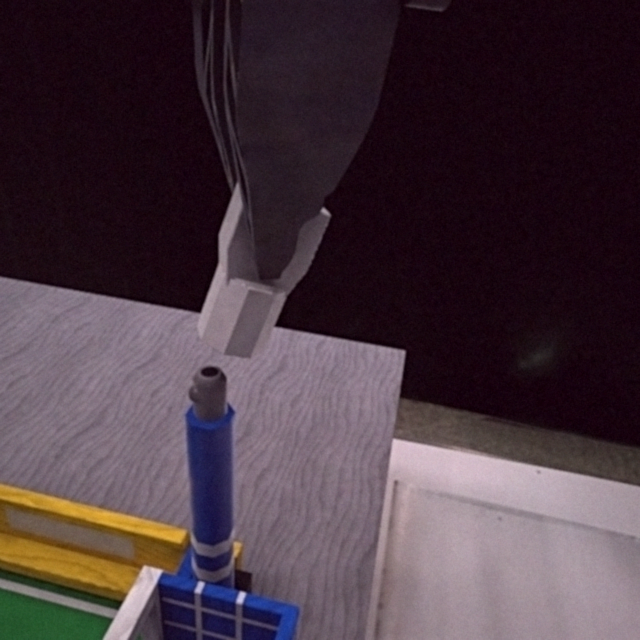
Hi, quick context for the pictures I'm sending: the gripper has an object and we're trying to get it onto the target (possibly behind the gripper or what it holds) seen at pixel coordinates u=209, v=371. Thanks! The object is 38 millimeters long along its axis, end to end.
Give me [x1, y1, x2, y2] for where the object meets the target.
[150, 250, 310, 410]
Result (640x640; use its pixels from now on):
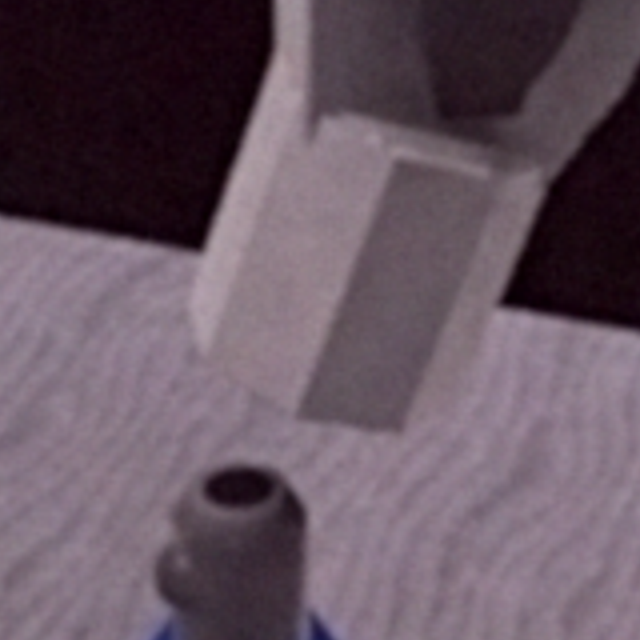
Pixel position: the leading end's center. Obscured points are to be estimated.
(320, 358)
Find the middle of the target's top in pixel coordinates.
(239, 487)
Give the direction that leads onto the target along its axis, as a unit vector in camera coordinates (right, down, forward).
[-0.08, 0.86, 0.51]
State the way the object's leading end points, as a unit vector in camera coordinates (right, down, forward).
[-0.38, 0.85, 0.37]
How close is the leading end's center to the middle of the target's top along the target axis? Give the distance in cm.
0.9 cm
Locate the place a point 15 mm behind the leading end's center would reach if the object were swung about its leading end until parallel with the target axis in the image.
(320, 140)
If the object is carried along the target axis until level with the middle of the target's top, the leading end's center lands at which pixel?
(319, 475)
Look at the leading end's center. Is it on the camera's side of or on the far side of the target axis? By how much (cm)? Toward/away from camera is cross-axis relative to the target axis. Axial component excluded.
far side, 0.1 cm
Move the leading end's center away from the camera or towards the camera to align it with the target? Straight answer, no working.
towards
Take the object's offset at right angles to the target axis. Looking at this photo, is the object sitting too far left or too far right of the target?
It's sitting too far right.
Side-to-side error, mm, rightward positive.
5 mm
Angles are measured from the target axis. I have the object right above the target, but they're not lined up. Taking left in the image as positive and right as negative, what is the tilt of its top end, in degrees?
-19°
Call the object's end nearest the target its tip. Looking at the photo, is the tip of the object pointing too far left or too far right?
It's pointing too far left.
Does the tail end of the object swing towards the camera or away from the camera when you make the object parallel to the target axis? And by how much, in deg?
towards, 4°
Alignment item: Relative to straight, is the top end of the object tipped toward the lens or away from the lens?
The top end is tipped 4° away from the lens.
